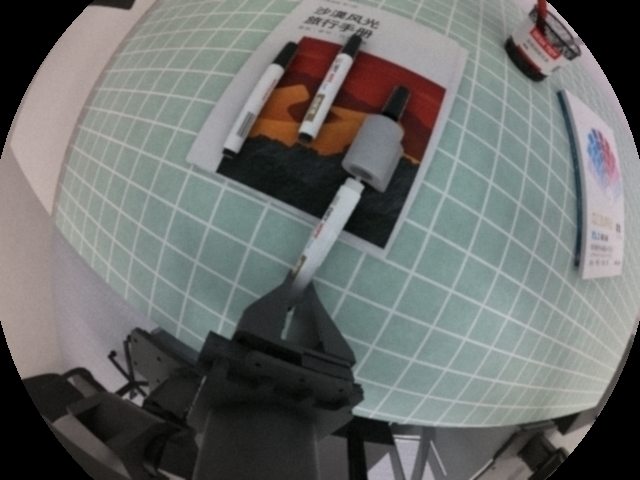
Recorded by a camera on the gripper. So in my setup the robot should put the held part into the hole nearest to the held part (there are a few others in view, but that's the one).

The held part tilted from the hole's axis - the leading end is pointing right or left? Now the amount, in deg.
3° right
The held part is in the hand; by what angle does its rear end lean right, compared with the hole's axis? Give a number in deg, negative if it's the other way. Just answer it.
-3
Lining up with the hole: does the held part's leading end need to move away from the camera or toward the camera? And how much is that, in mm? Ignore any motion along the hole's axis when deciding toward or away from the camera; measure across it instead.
Can't tell exactly from this view: probably between 5.0 mm toward and 6.0 mm away. A closer look or another angle would help.
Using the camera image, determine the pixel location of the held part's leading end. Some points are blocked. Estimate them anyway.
(359, 175)
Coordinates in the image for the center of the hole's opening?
(361, 173)
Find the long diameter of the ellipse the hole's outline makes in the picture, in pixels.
27
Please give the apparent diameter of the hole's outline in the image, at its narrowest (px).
7
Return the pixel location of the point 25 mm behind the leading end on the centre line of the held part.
(343, 205)
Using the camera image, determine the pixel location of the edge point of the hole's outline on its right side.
(372, 179)
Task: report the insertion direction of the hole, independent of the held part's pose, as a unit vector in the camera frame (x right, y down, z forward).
[0.46, -0.89, -0.06]
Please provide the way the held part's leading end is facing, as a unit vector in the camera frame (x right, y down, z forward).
[0.50, -0.86, -0.09]
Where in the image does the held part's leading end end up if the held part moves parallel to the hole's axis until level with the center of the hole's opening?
(361, 173)
